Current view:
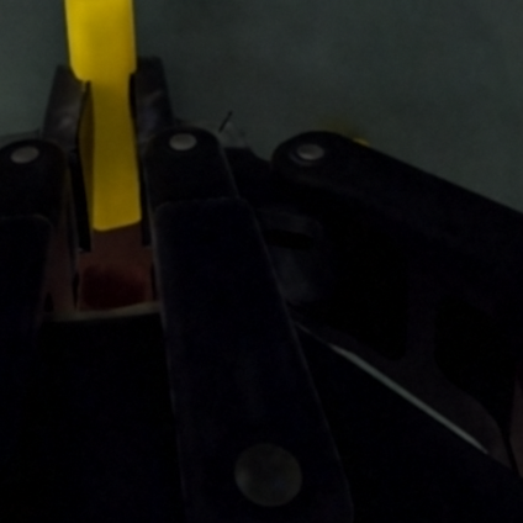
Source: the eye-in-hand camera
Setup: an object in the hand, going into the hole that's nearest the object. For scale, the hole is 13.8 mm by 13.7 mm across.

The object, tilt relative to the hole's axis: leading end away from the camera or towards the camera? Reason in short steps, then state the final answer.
If it were straight, the object would be seen about 57° from end-on
It's seen about 56° from end-on
Its tail end leans 57 - 56 = 1° towards the camera, so its leading end points away from the camera
Answer: Away
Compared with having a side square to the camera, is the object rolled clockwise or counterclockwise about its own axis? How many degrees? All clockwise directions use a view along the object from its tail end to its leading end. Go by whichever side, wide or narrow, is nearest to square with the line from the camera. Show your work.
Across its leading end, its midline runs from [88, 221] to [139, 210]
Square to the camera, that would run from [87, 219] to [139, 213]
So it's rolled about 11° counterclockwise
Answer: 11 degrees counterclockwise
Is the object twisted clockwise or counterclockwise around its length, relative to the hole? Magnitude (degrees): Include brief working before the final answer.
Across its leading end, its midline runs from [88, 221] to [139, 210]
Matched to the hole, that would run from [87, 218] to [139, 213]
So it's rolled about 13° counterclockwise
Answer: 13 degrees counterclockwise
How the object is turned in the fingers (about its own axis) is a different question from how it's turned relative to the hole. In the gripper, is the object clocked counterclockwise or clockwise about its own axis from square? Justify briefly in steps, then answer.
Across its leading end, its midline runs from [88, 221] to [139, 210]
Square in the fingers, that would run from [87, 218] to [139, 213]
So it's rolled about 13° counterclockwise
Answer: Counterclockwise
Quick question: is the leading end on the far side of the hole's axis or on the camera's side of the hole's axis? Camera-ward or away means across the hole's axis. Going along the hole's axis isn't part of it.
Far side
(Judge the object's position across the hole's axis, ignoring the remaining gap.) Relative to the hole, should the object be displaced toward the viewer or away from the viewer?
Toward the viewer
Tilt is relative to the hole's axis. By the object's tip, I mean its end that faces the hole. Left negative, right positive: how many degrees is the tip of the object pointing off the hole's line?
6°
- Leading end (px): [114, 216]
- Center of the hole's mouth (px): [114, 284]
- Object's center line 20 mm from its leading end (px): [107, 133]
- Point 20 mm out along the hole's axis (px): [118, 201]
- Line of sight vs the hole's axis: 52 degrees
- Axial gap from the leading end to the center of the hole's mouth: 13.1 mm
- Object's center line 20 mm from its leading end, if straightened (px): [117, 131]
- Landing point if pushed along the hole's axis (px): [111, 268]
